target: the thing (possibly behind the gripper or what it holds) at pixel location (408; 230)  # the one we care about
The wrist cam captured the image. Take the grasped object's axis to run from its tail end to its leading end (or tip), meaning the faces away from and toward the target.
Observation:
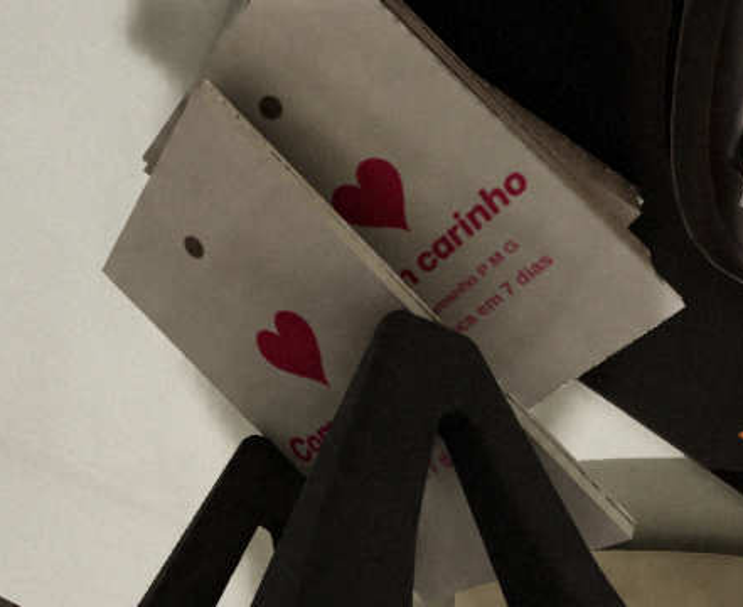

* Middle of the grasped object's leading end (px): (337, 374)

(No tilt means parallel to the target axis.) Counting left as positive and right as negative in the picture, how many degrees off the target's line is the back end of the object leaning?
18°

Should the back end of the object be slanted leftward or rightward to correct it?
It should be slanted rightward.

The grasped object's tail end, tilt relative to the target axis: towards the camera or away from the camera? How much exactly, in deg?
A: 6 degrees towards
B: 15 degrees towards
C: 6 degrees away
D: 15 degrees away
C

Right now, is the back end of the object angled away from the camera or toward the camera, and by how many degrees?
Away from the camera, 6 degrees

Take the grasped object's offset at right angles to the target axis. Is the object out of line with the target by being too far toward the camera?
No

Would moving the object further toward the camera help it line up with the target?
Yes

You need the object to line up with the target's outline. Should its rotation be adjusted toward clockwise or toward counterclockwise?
It should be adjusted toward clockwise.

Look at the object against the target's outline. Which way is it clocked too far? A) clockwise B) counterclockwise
B
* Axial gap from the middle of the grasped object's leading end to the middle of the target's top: 21.2 mm
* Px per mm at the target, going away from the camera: 5.1

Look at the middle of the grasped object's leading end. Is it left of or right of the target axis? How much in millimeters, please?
Left, 4.8 mm

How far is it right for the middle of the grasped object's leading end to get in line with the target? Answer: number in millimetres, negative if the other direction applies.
+4.8
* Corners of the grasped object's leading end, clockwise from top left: (208, 78), (638, 523), (431, 590), (111, 262)
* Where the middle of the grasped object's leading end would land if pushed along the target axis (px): (358, 307)
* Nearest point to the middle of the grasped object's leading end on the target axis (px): (393, 291)

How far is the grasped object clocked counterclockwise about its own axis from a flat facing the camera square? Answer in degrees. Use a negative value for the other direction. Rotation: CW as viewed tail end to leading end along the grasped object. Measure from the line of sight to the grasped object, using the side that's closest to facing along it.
-6
